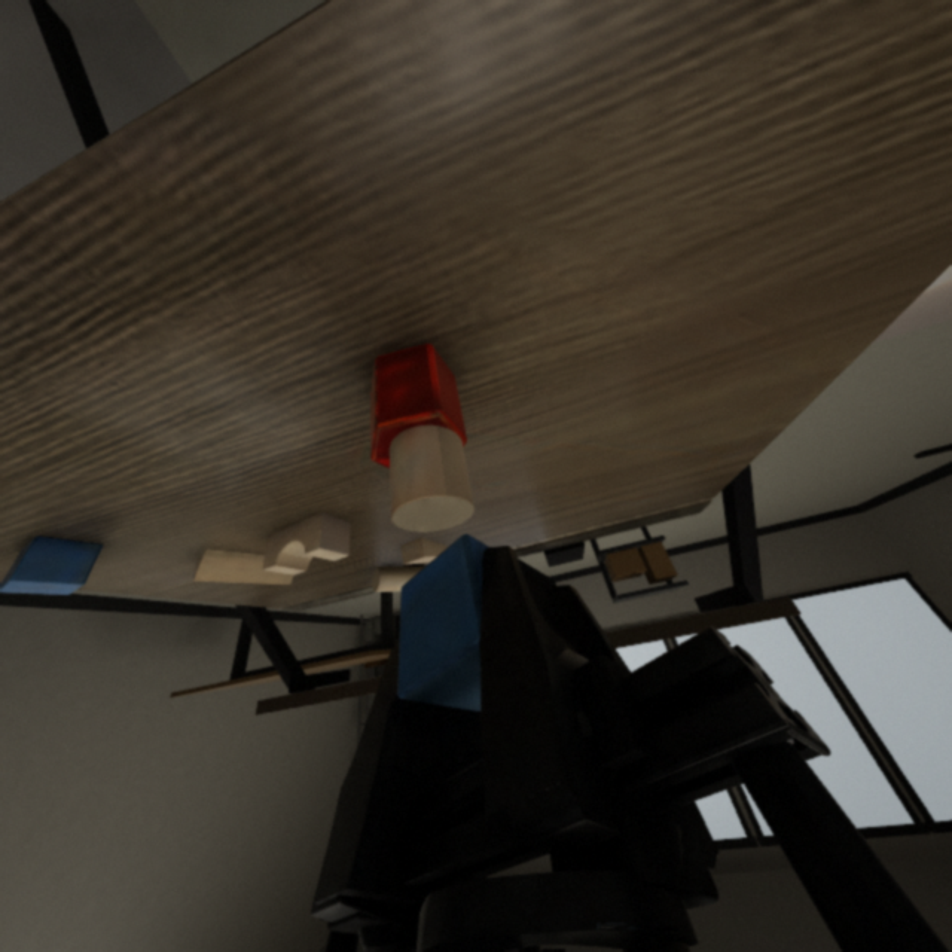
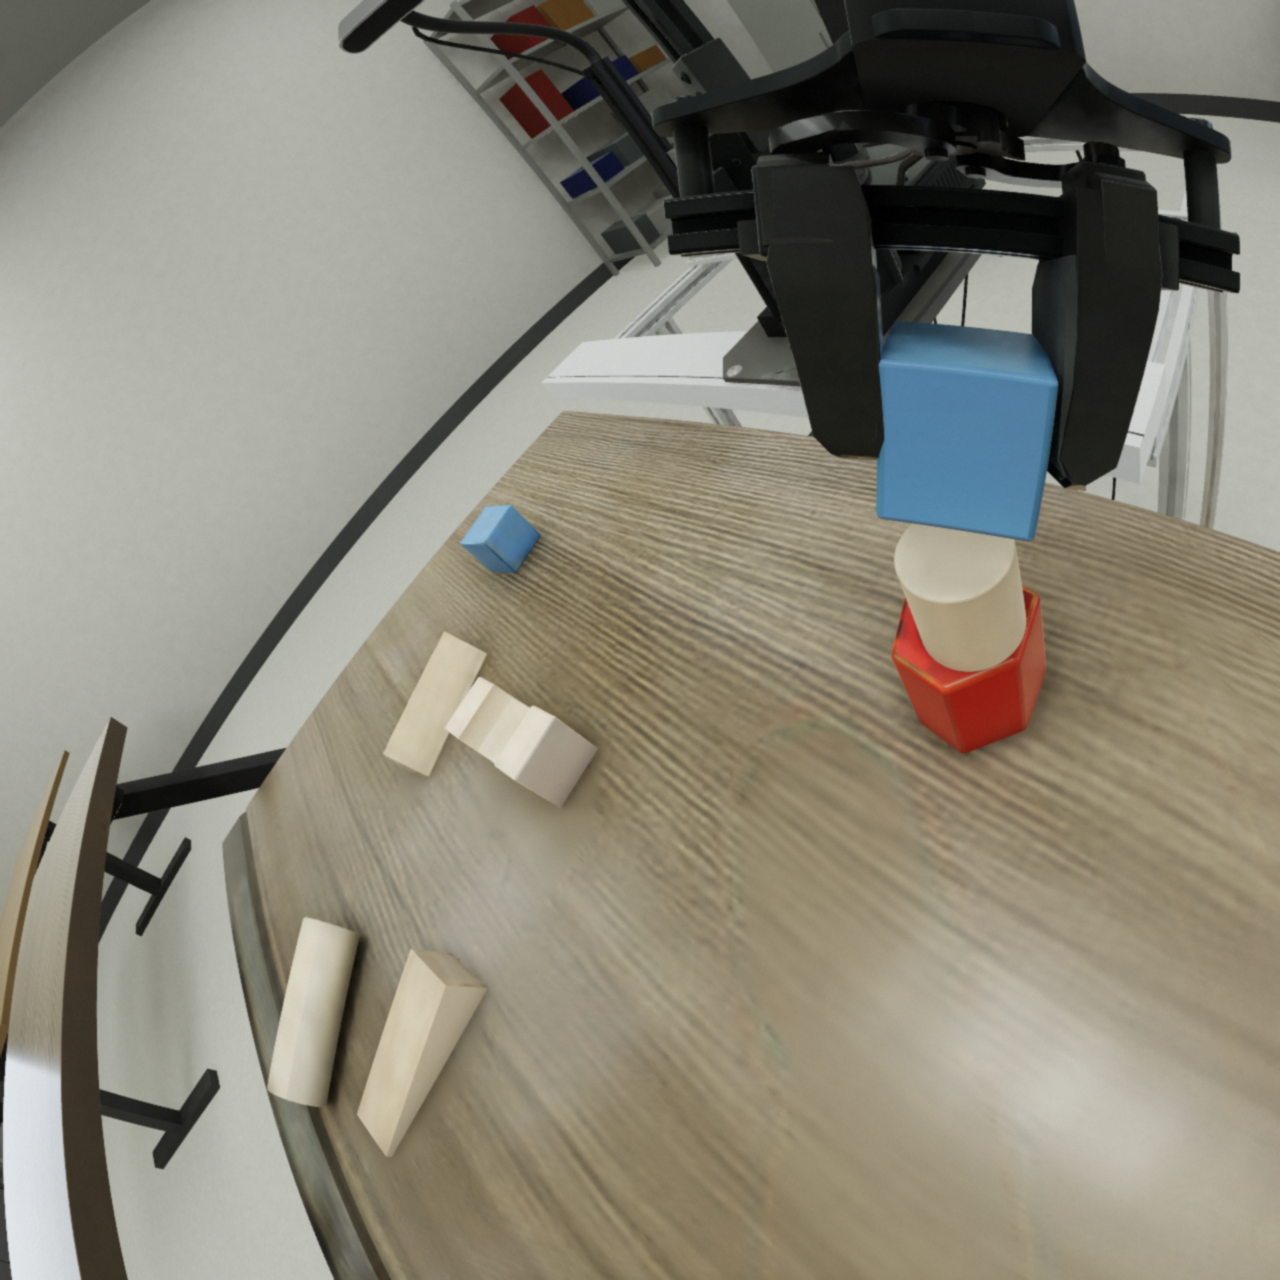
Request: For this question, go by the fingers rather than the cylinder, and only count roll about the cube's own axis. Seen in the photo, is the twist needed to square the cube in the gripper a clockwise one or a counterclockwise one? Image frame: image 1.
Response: It's a counterclockwise twist.
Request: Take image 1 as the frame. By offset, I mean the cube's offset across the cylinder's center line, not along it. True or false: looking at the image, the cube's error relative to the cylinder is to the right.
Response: True
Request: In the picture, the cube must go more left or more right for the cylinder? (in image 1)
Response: More left
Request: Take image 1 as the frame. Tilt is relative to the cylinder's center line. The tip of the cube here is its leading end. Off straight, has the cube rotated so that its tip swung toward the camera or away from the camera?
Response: Away from the camera
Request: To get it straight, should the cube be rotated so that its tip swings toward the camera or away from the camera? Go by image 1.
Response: Toward the camera
